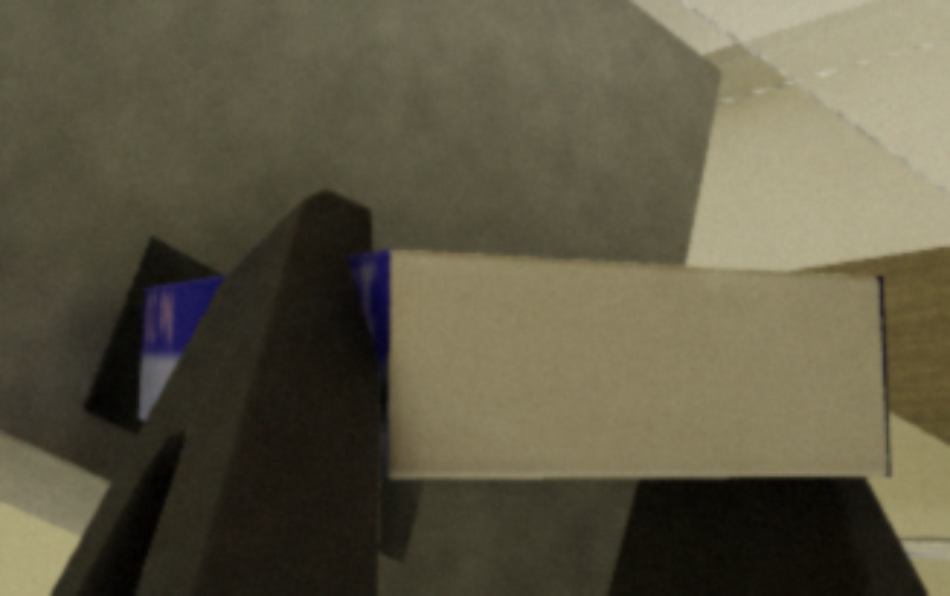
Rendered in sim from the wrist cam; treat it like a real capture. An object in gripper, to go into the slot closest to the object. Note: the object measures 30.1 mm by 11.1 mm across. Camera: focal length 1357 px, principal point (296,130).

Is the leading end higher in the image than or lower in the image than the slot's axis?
Higher
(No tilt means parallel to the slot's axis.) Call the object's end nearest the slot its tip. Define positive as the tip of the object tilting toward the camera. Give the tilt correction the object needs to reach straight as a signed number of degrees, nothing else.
15
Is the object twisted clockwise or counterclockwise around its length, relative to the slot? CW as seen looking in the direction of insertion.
Counterclockwise
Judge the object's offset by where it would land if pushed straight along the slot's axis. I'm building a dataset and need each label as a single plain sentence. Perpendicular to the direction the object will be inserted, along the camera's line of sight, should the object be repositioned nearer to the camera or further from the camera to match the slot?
It should be repositioned nearer to the camera.
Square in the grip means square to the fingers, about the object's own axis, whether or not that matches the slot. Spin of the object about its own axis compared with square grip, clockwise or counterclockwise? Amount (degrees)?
Counterclockwise, 18°
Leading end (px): (308,357)
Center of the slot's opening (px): (280,404)
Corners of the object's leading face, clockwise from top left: (144,287), (462,301), (461,423), (138,420)
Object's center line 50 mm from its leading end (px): (623,368)
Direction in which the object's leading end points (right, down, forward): [-0.33, 0.14, 0.93]
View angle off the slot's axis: 33°
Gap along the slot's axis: 4.4 mm
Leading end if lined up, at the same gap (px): (308,400)
